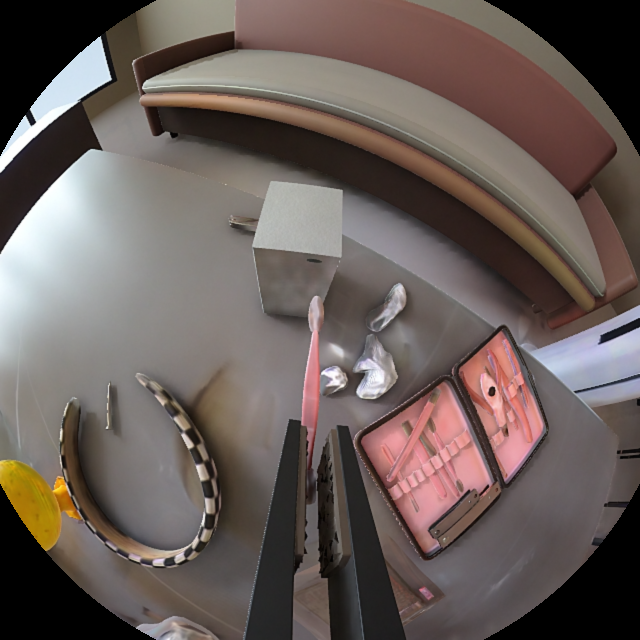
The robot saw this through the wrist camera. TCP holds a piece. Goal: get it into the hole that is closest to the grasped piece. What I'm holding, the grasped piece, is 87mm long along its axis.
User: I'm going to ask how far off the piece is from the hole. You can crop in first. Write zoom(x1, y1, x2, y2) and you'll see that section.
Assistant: zoom(220, 180, 390, 350)
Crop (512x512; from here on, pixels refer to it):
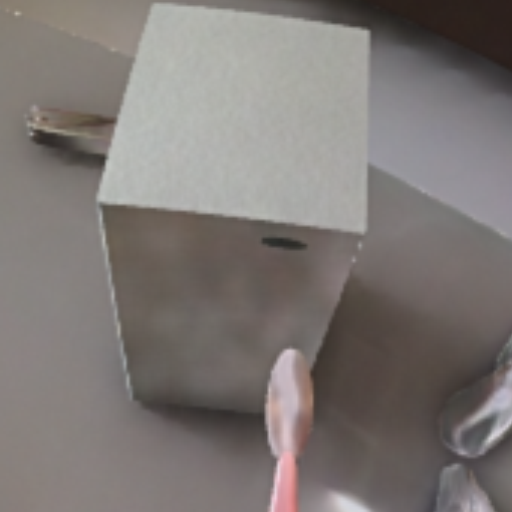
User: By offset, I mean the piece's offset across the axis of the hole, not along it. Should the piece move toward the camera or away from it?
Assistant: away
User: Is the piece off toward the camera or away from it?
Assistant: toward
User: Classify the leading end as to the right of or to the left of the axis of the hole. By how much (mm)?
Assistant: 2.7 mm right
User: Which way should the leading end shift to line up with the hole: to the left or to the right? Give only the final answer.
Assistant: left
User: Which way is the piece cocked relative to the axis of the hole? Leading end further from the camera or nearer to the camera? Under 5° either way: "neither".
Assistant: neither
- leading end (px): [292, 351]
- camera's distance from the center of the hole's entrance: 12.7 cm
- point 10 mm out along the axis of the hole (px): [279, 294]
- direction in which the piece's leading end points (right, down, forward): [0.04, -0.93, 0.35]
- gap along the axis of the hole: 23.2 mm
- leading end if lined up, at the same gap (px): [273, 368]
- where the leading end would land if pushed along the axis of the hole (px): [302, 222]
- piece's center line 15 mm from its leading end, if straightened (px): [285, 448]
